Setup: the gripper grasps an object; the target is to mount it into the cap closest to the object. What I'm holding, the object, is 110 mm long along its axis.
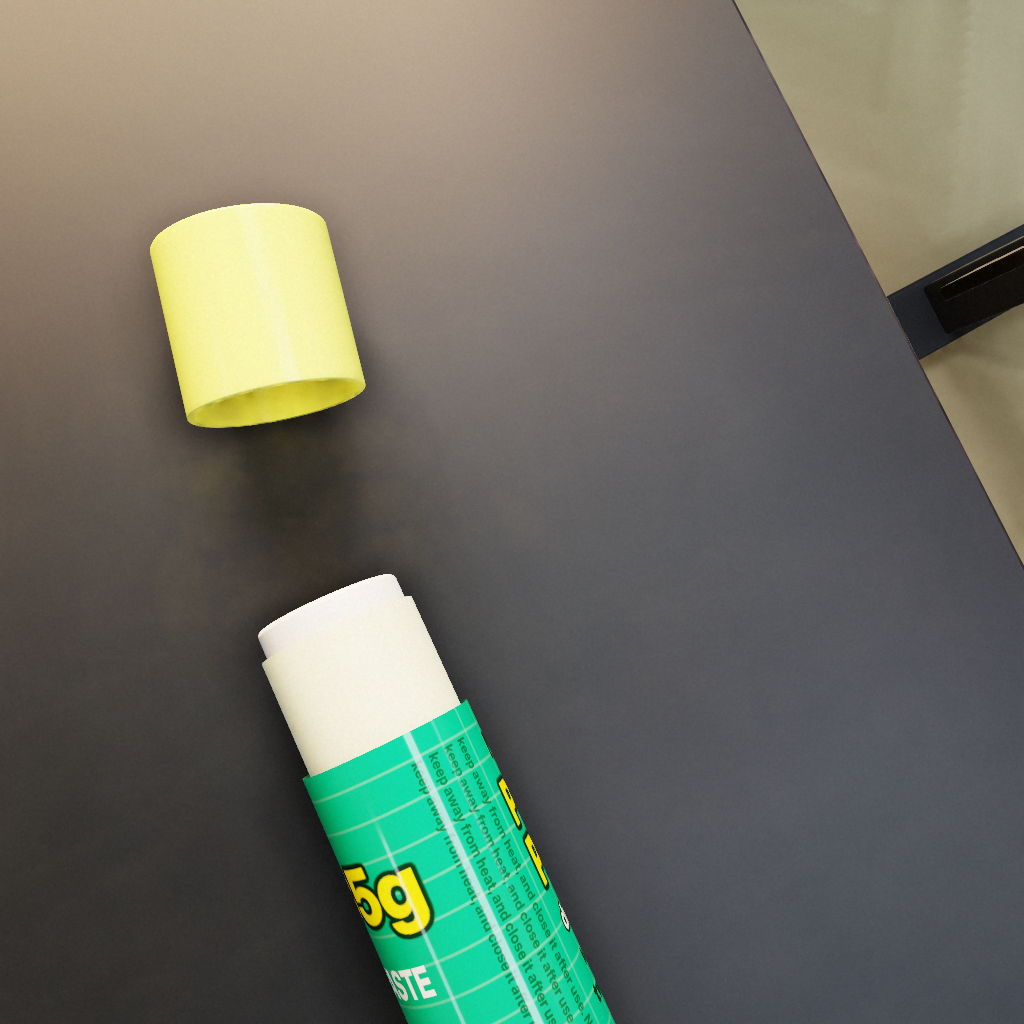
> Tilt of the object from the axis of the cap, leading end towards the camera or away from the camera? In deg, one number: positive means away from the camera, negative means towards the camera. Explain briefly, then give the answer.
If it were straight, the object would be seen about 91° from end-on
It's seen about 84° from end-on
Its back end leans 91 - 84 = 7° towards the camera, so its leading end points away from the camera
=> 7
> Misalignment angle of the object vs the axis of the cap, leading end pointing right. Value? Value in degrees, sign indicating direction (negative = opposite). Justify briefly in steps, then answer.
Leading end at (326, 603)
50 mm back along its center line: (450, 881)
If it were straight, that would be at (394, 894)
The difference has a component of 56.2 px right
At about 6.17 px/mm, that's 56.2 / 6.17 = 9.1 mm
Its back end leans asin(9.1 / 50) = 10° that way, so its leading end points left
=> -10
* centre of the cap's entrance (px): (278, 404)
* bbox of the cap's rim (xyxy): [196, 380, 358, 425]
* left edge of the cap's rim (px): (195, 420)
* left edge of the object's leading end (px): (256, 634)
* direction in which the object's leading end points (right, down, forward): [-0.43, -0.90, 0.11]
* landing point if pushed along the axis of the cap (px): (279, 404)
